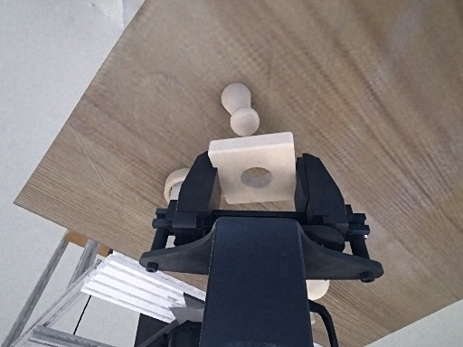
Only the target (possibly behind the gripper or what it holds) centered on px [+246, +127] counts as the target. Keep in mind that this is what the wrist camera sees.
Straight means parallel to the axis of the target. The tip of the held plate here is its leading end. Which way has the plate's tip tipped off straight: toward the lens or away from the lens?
Toward the lens, by 10.9°.
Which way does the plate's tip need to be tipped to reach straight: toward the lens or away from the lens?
Away from the lens, by 10.9°.
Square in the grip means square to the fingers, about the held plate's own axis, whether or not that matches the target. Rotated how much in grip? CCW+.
+9.2°
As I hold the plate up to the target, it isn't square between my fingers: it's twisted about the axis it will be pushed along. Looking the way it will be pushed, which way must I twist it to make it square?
Clockwise
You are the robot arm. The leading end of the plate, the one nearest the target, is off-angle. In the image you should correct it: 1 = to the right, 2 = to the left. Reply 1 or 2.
2
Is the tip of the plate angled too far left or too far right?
Too far right
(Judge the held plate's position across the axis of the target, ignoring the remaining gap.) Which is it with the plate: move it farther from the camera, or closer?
Move it closer to the camera, 9 mm.
